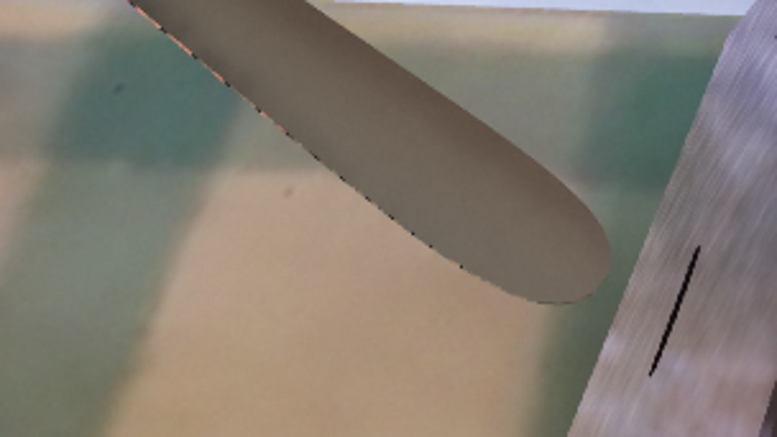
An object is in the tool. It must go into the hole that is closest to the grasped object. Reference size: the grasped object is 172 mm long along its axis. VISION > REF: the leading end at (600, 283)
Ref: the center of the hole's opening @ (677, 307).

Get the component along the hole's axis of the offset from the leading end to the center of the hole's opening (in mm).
7.7 mm

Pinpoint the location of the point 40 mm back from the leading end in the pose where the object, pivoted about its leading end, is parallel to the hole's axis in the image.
(221, 86)

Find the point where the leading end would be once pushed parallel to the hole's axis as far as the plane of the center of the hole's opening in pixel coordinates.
(666, 317)

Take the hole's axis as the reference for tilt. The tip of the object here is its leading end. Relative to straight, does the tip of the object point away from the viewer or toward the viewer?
toward

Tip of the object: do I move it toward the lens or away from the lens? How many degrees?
Away from the lens, 12°

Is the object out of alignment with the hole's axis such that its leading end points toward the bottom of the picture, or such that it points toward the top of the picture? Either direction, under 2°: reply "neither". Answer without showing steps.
Down

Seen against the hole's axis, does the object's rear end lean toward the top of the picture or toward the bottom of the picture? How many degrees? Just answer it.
Up, 8°
